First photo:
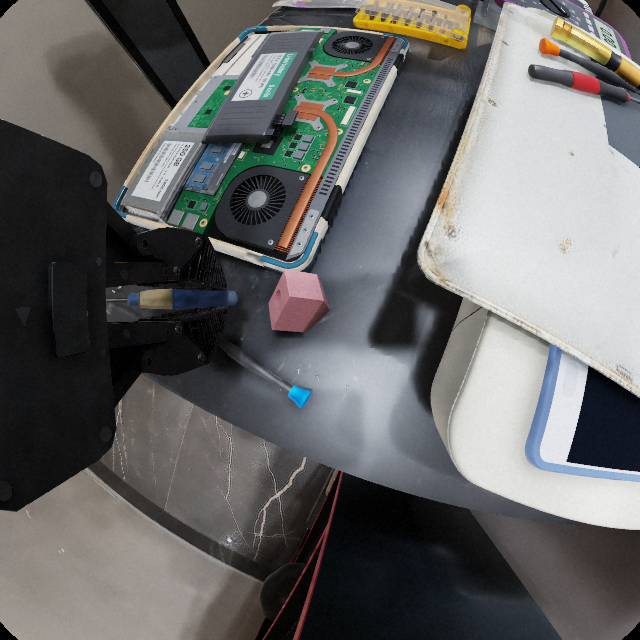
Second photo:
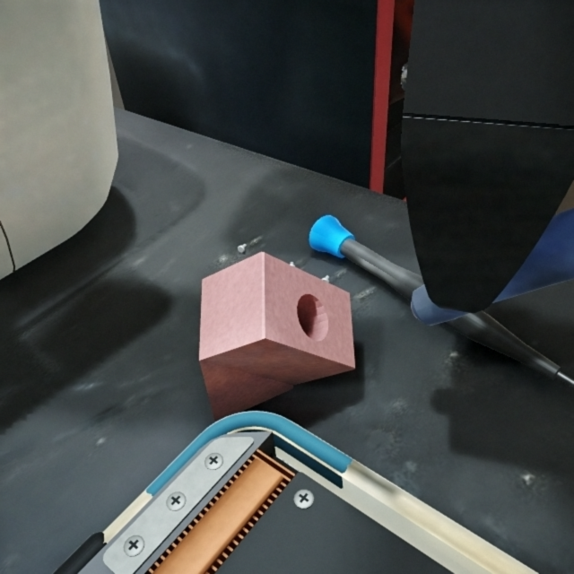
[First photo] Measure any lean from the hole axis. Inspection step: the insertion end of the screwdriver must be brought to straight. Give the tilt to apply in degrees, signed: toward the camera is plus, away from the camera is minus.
3°
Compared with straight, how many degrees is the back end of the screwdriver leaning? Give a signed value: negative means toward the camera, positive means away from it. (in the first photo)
-3°
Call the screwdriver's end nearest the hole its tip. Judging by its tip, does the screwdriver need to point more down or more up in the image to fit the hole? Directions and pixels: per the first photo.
down
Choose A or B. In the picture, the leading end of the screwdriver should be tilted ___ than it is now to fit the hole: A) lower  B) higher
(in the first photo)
A
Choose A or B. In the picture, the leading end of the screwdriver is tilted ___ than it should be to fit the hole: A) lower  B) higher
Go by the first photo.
B
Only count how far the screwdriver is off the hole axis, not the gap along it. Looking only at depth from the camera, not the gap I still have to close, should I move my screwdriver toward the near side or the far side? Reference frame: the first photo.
Toward the near side.
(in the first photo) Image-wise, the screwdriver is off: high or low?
Low
